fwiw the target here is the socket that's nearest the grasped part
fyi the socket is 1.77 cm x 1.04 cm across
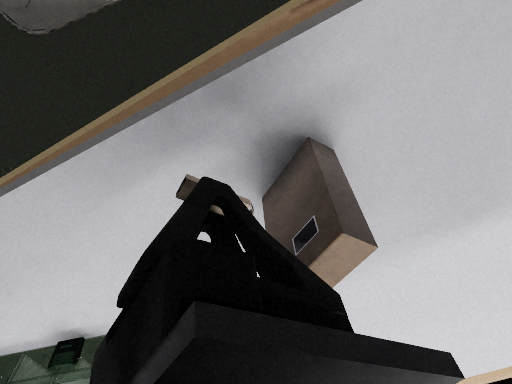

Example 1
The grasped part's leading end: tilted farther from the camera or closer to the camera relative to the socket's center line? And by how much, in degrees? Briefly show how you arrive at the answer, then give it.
If it were straight, the grasped part would be seen about 68° from end-on
It's seen about 68° from end-on
Its tail end leans 68 - 68 = 0°
=> 0°
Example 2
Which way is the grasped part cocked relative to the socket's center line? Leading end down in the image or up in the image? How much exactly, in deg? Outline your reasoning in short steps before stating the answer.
Leading end at [251, 213]
30 mm back along its center line: [196, 191]
If it were straight, that would be at [195, 191]
The difference has a component of 0.5 px up in the image
At about 2.15 px/mm, that's 0.5 / 2.15 = 0.2 mm
Its tail end leans asin(0.2 / 30) = 0° that way
=> 0°
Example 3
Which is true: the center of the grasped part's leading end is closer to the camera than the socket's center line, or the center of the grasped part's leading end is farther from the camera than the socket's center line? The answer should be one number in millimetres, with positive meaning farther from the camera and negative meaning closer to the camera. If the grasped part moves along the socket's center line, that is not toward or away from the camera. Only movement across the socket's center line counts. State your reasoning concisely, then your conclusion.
Leading end at [251, 213], socket at [304, 235]
Gap along the axis ≈ 26.7 mm
Pushed straight in, it lands at [295, 231]
Its miss has a component of 10.4 px farther from the camera
Scale that way ≈ 1.0 px/mm
Offset = 10.4 / 1.0 = 10.4 mm
=> +10.4
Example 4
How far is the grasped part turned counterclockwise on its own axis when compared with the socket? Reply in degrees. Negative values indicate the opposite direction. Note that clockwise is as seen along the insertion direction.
+6
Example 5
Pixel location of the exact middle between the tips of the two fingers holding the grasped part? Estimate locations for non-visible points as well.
[211, 193]
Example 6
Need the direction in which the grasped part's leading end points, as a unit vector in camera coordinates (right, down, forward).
[0.85, 0.37, 0.37]
